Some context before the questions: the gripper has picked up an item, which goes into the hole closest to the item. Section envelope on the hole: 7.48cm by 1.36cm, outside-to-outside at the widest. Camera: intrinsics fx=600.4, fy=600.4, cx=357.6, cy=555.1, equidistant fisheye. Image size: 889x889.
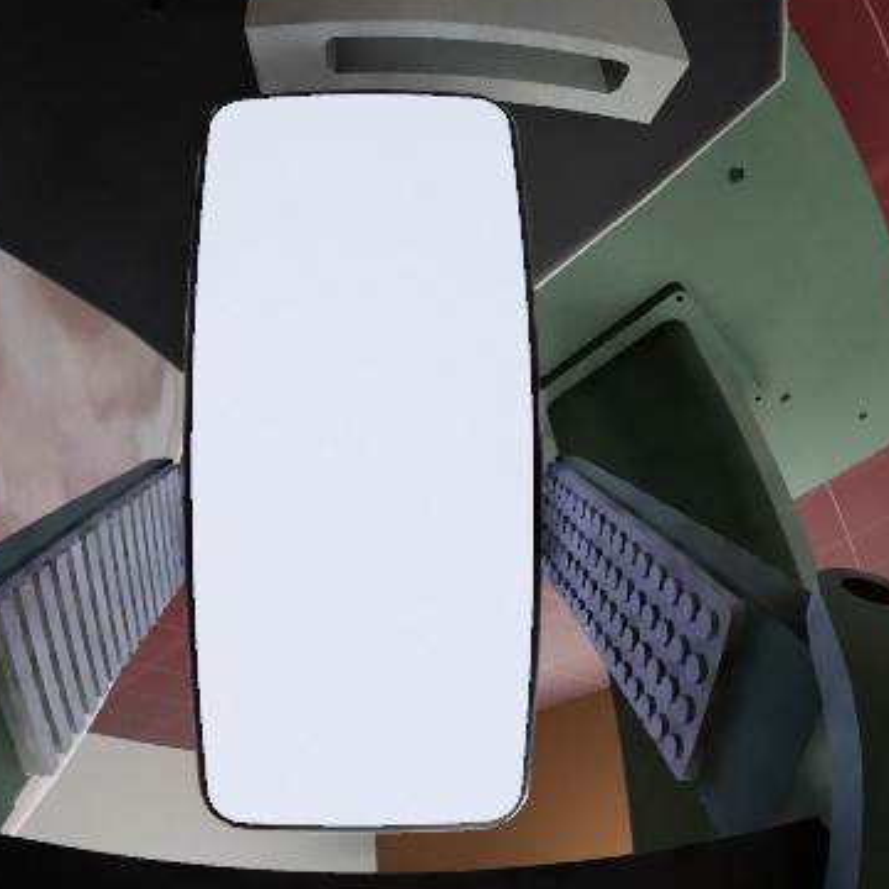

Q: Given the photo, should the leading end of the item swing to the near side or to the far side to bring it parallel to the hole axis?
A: Far side
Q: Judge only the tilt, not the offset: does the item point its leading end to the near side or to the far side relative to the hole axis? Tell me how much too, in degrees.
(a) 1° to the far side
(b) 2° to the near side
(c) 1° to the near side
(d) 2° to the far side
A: b
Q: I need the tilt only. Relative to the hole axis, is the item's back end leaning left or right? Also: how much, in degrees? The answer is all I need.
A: 0°
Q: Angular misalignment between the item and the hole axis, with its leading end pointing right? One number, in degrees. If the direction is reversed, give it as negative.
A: 0
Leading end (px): x=359, y=96
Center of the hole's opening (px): x=481, y=59
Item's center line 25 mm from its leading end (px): x=359, y=182
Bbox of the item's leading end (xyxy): [227, 85, 490, 111]
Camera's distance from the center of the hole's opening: 16.3 cm
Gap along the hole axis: 14.8 mm
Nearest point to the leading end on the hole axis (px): x=487, y=100
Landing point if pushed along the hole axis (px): x=358, y=55
